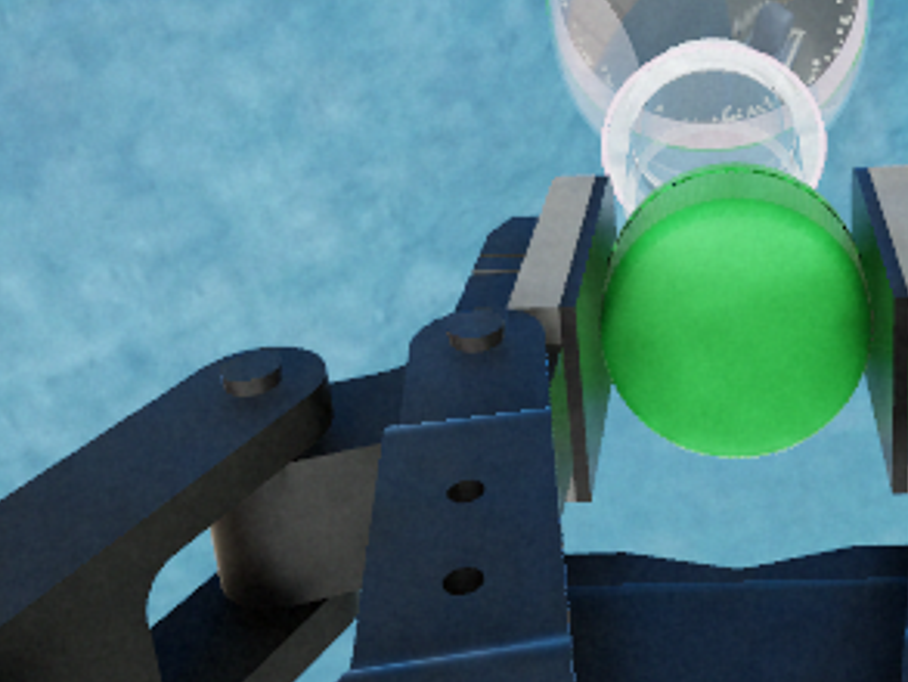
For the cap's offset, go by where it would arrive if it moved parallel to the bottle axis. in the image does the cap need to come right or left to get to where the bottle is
left

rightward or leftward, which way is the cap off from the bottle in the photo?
rightward

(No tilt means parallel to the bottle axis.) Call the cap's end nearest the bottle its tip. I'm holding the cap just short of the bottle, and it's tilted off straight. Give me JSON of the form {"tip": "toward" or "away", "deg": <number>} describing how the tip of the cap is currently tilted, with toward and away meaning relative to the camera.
{"tip": "away", "deg": 13}

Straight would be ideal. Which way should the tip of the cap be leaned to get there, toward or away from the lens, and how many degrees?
Toward the lens, 13°

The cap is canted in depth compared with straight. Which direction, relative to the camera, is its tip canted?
Away from the camera
